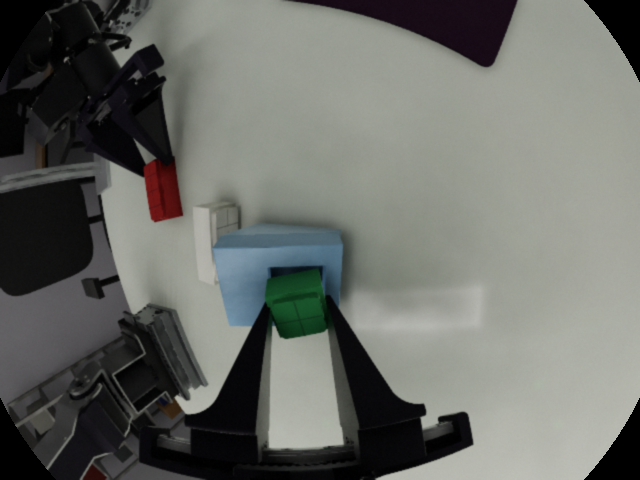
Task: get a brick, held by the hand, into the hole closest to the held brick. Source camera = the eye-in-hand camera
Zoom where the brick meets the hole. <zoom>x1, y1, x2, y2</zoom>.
<zoom>240, 220, 340, 320</zoom>
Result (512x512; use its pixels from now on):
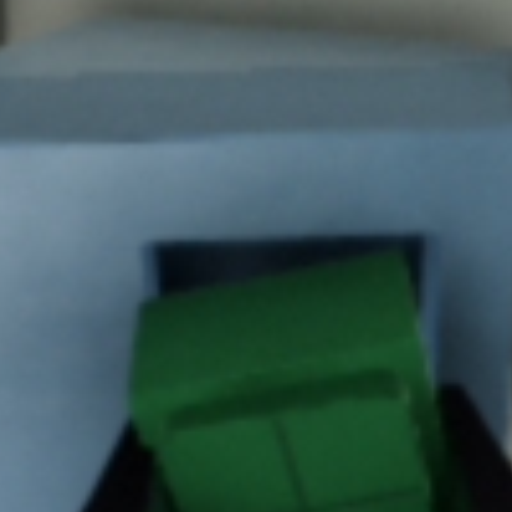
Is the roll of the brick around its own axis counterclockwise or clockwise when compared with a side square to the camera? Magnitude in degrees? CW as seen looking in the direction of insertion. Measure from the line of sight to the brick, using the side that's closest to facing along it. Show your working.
Across its leading end, its midline runs from x=173, y=406 to x=426, y=356
Square to the camera, that would run from x=169, y=387 to x=428, y=375
So it's rolled about 11° counterclockwise
Answer: counterclockwise, 11°
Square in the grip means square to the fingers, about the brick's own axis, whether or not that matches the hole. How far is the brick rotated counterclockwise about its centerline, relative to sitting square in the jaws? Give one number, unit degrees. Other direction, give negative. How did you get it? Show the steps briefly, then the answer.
Across its leading end, its midline runs from x=173, y=406 to x=426, y=356
Square in the fingers, that would run from x=168, y=383 to x=428, y=379
So it's rolled about 13° counterclockwise
Answer: 13
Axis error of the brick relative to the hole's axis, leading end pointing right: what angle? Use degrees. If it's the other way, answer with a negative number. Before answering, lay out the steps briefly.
Leading end at x=298, y=382
20 mm back along its center line: x=304, y=488
If it were straight, that would be at x=305, y=488
The difference has a component of 1.0 px left
At about 9.24 px/mm, that's 1.0 / 9.24 = 0.1 mm
Its rear end leans asin(0.1 / 20) = 0° that way
Answer: 0
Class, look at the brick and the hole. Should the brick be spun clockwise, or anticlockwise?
clockwise
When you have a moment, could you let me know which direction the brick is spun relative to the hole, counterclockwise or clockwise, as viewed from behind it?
Counterclockwise
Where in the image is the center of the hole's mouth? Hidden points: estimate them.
x=294, y=361
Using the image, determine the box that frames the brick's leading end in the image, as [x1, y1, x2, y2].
[136, 246, 447, 501]
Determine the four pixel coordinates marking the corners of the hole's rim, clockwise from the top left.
x=139, y=242, x=439, y=232, x=432, y=464, x=164, y=475
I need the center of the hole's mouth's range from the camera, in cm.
15.5 cm
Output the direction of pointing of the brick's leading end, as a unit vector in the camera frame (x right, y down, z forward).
[-0.10, -0.39, 0.92]
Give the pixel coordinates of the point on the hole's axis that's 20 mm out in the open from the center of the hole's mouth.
x=300, y=465
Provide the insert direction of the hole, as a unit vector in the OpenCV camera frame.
[-0.11, -0.39, 0.91]
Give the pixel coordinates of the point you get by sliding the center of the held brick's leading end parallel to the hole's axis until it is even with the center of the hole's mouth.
x=298, y=373
